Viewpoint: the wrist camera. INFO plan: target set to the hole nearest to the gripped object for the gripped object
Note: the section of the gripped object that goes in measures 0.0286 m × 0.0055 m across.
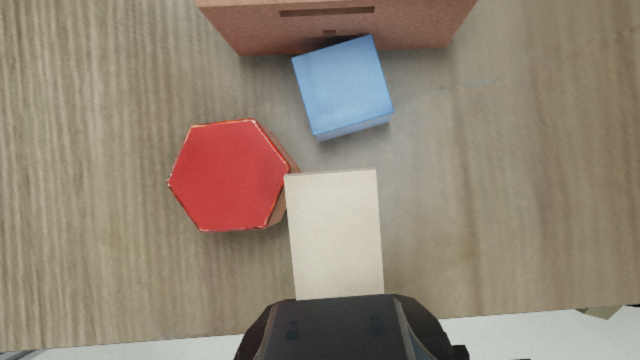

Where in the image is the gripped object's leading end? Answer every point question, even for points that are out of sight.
(329, 171)

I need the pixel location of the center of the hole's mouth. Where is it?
(326, 11)

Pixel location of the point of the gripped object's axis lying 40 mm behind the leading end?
(340, 287)

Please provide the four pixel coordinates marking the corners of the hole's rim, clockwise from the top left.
(278, 10), (374, 6), (374, 12), (280, 17)

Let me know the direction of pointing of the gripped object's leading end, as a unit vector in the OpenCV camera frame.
[-0.09, -0.95, -0.29]

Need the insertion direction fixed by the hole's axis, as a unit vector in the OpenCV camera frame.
[-0.03, -1.00, 0.02]

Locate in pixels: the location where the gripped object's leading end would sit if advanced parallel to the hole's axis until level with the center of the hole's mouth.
(325, 12)

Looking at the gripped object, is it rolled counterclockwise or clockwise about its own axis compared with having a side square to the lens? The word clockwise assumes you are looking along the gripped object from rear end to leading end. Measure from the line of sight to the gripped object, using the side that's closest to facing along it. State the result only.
counterclockwise

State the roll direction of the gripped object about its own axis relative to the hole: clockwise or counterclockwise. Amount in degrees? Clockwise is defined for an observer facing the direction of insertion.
0 deg

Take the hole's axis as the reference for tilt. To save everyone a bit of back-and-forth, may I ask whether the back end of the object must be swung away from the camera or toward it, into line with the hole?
Toward
